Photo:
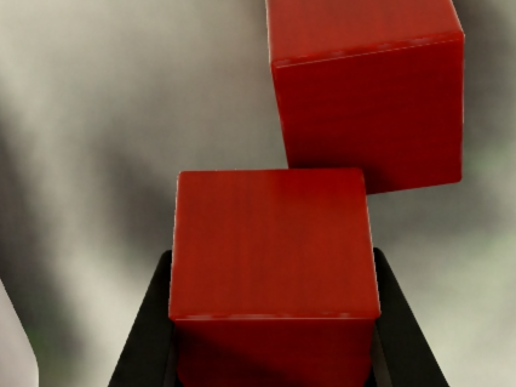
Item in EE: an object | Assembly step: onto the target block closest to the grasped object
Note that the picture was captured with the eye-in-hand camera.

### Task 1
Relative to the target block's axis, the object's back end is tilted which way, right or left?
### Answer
Left
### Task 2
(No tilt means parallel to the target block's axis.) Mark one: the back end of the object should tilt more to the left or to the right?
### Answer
right
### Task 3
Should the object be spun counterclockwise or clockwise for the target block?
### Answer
Counterclockwise
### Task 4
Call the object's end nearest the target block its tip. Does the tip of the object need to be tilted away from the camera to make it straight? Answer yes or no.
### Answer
yes
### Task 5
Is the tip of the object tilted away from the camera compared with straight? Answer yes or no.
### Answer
no
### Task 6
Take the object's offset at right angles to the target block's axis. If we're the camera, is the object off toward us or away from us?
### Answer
away from us
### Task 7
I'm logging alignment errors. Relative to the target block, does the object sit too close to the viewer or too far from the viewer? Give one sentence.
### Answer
It sits too far from the viewer.
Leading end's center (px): [269, 226]
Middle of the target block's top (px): [372, 128]
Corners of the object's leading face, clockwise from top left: [177, 167], [363, 164], [349, 277], [190, 279]
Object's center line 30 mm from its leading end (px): [273, 367]
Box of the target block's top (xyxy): [268, 32, 466, 208]
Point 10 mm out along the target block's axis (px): [380, 165]
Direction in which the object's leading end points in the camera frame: [0.00, -0.78, 0.63]
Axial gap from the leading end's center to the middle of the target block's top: 3.3 mm
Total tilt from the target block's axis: 6°
